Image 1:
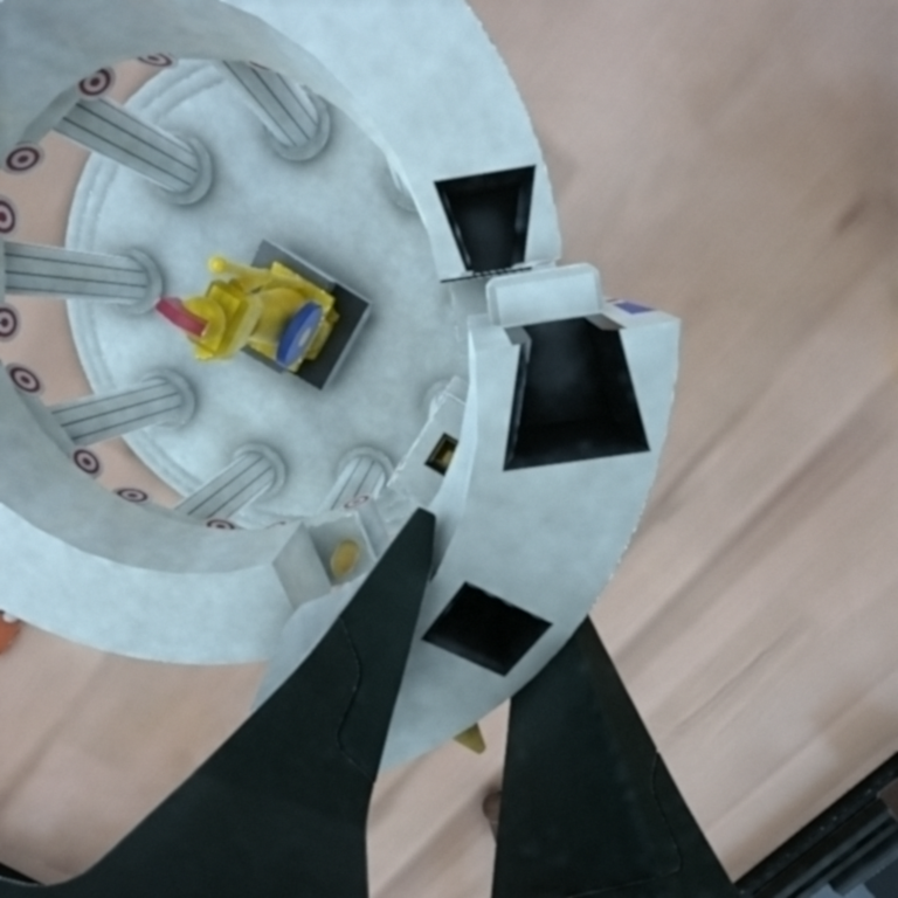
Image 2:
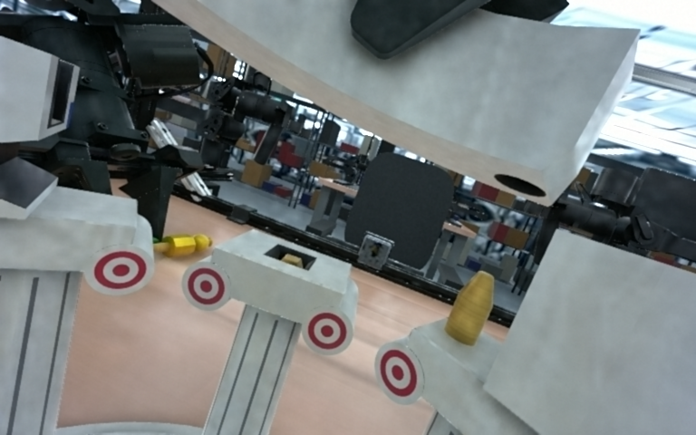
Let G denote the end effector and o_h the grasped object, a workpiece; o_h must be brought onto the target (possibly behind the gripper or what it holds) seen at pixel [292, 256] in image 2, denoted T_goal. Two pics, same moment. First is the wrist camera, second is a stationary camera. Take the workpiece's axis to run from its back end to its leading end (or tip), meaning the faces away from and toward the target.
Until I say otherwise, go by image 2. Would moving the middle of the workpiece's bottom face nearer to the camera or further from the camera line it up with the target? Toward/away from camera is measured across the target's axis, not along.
Nearer
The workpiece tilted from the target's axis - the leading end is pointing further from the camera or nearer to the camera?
Nearer
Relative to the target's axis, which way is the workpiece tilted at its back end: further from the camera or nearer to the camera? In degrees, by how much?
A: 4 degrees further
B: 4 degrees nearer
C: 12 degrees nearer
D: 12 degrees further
A
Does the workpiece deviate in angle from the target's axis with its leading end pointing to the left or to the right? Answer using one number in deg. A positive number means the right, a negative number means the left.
-9
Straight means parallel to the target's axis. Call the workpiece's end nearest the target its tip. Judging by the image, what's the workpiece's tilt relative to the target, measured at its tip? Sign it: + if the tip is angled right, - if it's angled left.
-9°
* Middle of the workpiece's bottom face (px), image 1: (450, 517)
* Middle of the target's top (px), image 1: (450, 458)
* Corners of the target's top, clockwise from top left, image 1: (446, 393), (511, 432), (454, 519), (391, 483)
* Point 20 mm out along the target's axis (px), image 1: (450, 479)
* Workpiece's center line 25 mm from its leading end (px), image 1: (451, 594)
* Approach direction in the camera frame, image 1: [0.00, -0.26, 0.97]
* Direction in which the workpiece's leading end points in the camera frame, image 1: [0.00, -0.42, 0.91]
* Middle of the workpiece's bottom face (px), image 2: (349, 103)
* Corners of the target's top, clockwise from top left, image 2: (211, 245), (251, 228), (353, 264), (346, 294)
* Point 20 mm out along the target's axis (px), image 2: (315, 183)
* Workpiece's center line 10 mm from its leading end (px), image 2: (368, 65)
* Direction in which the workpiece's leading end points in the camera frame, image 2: [-0.46, 0.89, 0.07]
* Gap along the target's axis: 4.13 cm
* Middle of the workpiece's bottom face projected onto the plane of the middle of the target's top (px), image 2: (299, 257)
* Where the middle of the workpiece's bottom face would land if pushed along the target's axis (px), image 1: (450, 464)
